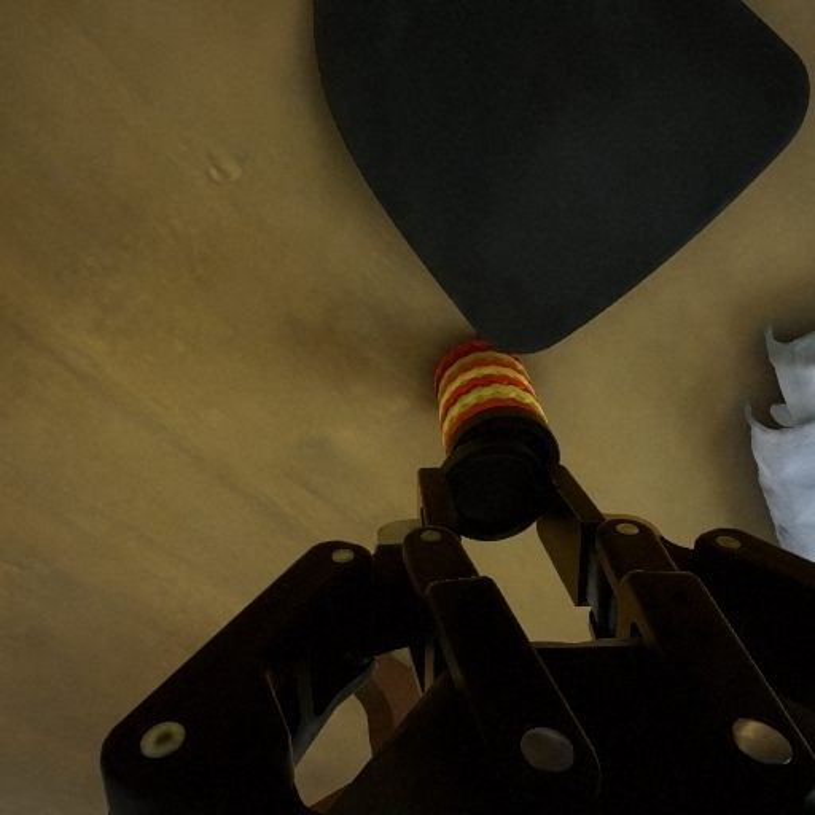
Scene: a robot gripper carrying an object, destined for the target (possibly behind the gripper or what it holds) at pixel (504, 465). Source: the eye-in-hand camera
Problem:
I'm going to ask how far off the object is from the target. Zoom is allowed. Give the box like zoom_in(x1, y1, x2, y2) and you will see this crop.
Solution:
zoom_in(380, 310, 660, 590)
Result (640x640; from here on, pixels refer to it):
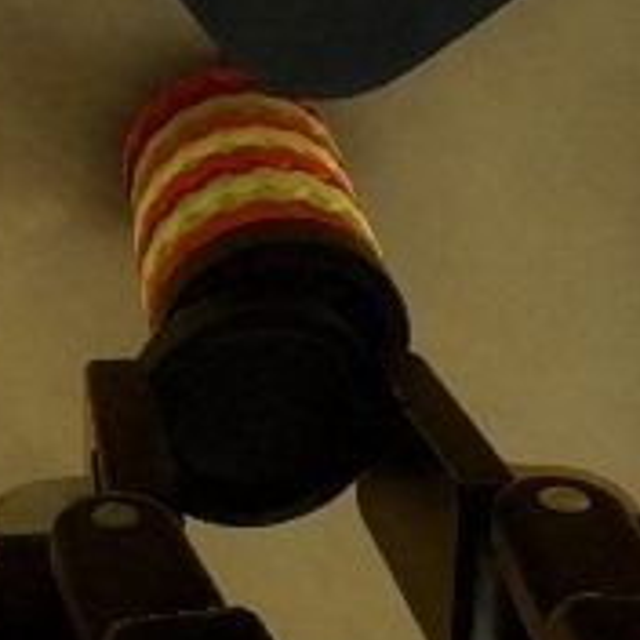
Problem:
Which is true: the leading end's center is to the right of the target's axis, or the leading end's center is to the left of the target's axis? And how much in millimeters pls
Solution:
Left, 5.6 mm
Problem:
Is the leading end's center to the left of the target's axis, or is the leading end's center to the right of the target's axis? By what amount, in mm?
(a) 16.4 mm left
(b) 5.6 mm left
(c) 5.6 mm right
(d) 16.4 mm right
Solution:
b
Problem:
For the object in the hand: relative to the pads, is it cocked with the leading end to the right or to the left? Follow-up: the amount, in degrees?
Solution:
0 deg
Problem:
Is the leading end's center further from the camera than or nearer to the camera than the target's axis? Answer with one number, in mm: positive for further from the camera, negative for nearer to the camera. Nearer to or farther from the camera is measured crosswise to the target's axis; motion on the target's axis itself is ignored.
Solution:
3.3
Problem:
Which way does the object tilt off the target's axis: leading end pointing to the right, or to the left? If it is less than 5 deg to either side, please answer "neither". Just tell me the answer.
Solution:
neither
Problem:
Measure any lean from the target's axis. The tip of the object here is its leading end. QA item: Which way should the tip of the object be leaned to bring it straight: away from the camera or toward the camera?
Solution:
The tip should be leaned 3° toward the camera.
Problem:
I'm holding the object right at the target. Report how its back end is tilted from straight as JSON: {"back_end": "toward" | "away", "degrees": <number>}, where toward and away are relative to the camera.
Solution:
{"back_end": "toward", "degrees": 3}
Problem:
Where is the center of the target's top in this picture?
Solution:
(283, 353)
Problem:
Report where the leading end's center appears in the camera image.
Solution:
(248, 396)
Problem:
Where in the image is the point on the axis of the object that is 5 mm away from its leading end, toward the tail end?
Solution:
(256, 418)
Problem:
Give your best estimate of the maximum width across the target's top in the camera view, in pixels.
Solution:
261 px
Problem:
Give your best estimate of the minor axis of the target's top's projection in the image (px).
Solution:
209 px
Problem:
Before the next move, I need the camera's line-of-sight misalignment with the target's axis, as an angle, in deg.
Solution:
36 deg
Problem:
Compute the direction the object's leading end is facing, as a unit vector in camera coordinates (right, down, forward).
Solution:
[-0.06, -0.42, 0.90]
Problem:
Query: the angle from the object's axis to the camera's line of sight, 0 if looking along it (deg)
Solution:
34 deg
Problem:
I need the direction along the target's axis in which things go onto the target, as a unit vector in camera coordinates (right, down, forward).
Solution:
[-0.04, -0.48, 0.87]
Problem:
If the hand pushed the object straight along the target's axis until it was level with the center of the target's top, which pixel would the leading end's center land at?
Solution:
(245, 386)
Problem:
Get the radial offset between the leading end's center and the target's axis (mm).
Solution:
6.5 mm
